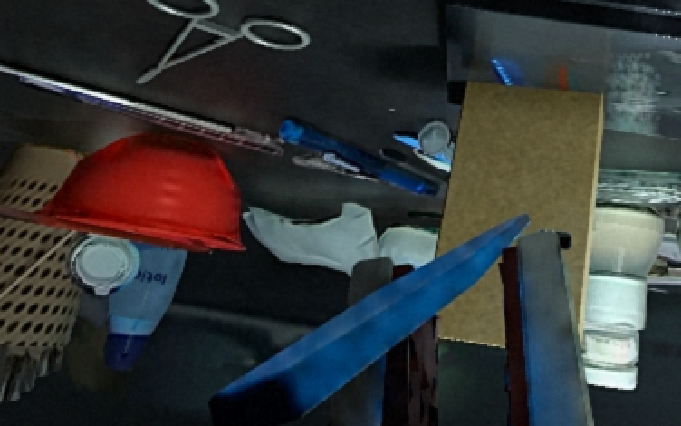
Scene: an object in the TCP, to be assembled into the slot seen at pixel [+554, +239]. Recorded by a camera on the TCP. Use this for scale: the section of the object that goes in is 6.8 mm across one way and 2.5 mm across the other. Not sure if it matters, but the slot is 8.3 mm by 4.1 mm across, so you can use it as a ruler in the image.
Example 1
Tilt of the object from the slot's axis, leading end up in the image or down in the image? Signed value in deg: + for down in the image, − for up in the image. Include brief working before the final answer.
Leading end at (518, 221)
50 mm back along its center line: (488, 241)
If it were straight, that would be at (482, 180)
The difference has a component of 60.9 px down in the image
At about 5.8 px/mm, that's 60.9 / 5.8 = 10.5 mm
Its rear end leans asin(10.5 / 50) = 12° that way, so its leading end points up in the image
Answer: -12
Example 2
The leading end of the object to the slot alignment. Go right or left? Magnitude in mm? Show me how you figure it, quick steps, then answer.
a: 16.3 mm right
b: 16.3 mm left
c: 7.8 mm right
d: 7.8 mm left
Leading end at (518, 221), slot at (554, 239)
Gap along the axis ≈ 12.3 mm
Pushed straight in, it lands at (524, 228)
Its miss has a component of 30.1 px left
Scale that way ≈ 3.85 px/mm
Offset = 30.1 / 3.85 = 7.8 mm
Answer: c
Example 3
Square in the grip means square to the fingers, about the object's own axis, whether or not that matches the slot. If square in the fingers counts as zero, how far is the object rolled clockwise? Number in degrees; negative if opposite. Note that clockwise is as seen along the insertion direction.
-12
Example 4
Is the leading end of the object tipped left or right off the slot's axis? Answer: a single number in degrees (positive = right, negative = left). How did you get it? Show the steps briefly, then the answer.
Leading end at (518, 221)
50 mm back along its center line: (488, 241)
If it were straight, that would be at (482, 180)
The difference has a component of 6.2 px right
At about 5.61 px/mm, that's 6.2 / 5.61 = 1.1 mm
Its rear end leans asin(1.1 / 50) = 1° that way, so its leading end points left
Answer: -1
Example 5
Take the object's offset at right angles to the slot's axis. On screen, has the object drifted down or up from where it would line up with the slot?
Up
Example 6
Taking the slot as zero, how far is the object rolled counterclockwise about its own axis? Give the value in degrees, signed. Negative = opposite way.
+27
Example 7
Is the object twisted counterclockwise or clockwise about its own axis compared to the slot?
counterclockwise
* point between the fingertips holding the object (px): (468, 283)
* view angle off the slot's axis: 8°
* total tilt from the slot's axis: 12°
